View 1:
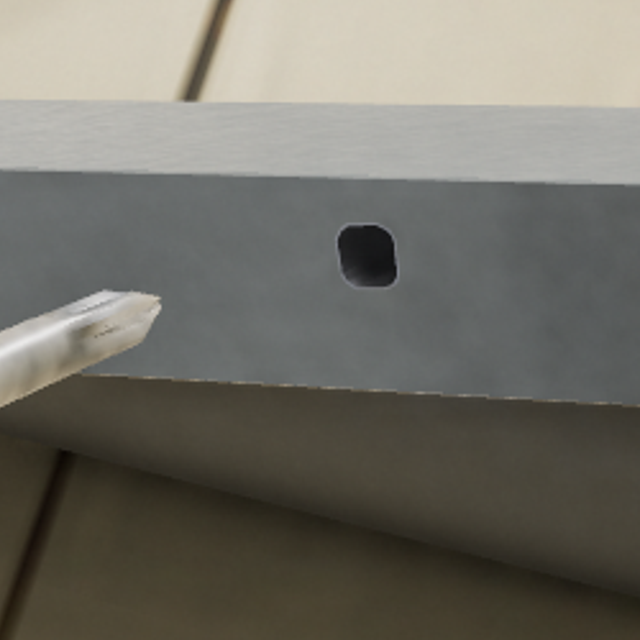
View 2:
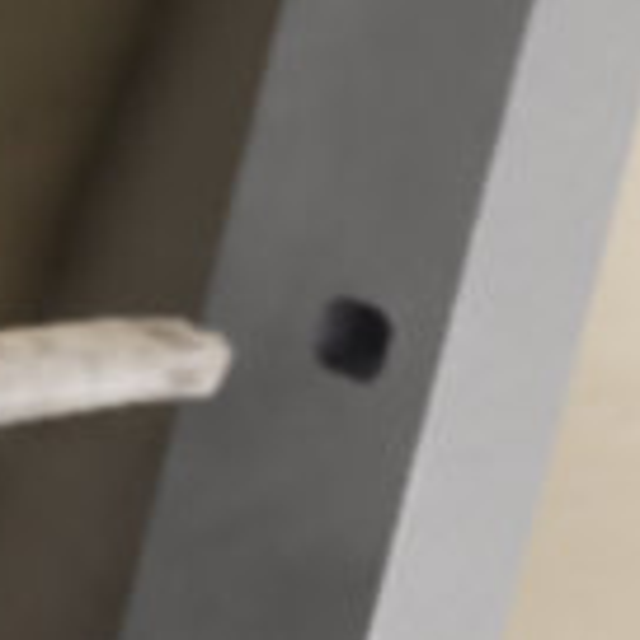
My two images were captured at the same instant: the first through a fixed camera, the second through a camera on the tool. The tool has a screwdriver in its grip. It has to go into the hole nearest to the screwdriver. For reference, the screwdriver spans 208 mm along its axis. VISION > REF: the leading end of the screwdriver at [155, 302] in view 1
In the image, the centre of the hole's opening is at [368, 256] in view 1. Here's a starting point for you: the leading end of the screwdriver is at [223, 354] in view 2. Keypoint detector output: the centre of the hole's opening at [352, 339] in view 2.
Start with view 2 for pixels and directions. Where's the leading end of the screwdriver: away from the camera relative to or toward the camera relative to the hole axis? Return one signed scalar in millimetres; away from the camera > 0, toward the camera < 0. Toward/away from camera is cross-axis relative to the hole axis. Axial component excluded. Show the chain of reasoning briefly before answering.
View 2: leading end at [223, 354], hole at [352, 339]
View 1: leading end at [155, 302], hole at [368, 256]
Let g be the gap along the axis, d the offset away from view 2's camera, and s the offset downward in view 2
s ≈ 0.2 mm
In view 2 it looks 9.0 mm out along the axis: 0.42 g + 0.91 d = 9.0
In view 1 it looks 18.2 mm out along the axis: 0.57 g - 0.02 d - 0.82 s = 18.2
Solving: g = 32.0 mm, d = -4.9 mm
So: -4.9
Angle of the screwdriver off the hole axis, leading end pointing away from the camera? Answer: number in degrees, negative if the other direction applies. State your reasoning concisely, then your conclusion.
Leading end at [223, 354]
20 mm back along its center line: [90, 371]
If it were straight, that would be at [86, 368]
The difference has a component of 3.4 px toward the camera
At about 13.26 px/mm, that's 3.4 / 13.26 = 0.3 mm
Its tail end leans asin(0.3 / 20) = 1° that way, so its leading end points away from the camera
So: 1
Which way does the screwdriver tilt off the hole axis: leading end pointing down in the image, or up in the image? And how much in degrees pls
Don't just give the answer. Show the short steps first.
Leading end at [223, 354]
20 mm back along its center line: [90, 371]
If it were straight, that would be at [86, 368]
The difference has a component of 4.0 px down in the image
At about 15.47 px/mm, that's 4.0 / 15.47 = 0.3 mm
Its tail end leans asin(0.3 / 20) = 1° that way, so its leading end points up in the image
So: 1° up
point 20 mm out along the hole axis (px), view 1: [251, 314]
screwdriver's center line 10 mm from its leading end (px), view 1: [88, 332]
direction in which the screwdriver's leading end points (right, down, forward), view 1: [0.51, -0.29, 0.81]
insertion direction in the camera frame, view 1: [0.52, -0.31, 0.80]
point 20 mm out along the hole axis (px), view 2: [239, 350]
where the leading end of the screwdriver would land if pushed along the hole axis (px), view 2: [405, 336]
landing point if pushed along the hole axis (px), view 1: [346, 212]
